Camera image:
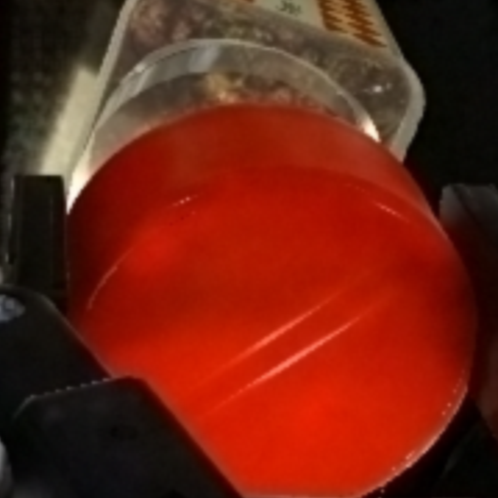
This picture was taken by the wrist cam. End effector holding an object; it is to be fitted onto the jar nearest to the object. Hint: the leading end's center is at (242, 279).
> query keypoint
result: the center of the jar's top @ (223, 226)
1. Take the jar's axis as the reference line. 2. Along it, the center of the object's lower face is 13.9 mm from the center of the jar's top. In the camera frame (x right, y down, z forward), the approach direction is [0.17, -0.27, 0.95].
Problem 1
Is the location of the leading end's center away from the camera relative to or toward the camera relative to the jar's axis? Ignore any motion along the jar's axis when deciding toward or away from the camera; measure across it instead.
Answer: Away

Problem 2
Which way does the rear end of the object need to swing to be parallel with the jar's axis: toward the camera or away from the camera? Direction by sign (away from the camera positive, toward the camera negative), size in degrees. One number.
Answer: -7

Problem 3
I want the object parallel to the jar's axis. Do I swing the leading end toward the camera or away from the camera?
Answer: Away

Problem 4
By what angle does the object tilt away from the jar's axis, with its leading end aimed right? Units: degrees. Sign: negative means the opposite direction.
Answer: -11

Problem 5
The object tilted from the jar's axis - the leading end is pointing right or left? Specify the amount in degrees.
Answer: Left, 11°

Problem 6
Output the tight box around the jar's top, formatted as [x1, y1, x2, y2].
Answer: [65, 71, 387, 371]

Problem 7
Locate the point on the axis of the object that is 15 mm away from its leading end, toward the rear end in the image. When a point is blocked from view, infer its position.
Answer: (260, 335)

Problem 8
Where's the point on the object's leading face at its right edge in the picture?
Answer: (434, 279)

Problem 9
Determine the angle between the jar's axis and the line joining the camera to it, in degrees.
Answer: 20°

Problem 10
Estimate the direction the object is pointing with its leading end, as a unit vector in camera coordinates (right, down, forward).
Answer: [-0.02, -0.40, 0.92]

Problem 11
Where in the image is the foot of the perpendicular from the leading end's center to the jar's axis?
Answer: (219, 259)
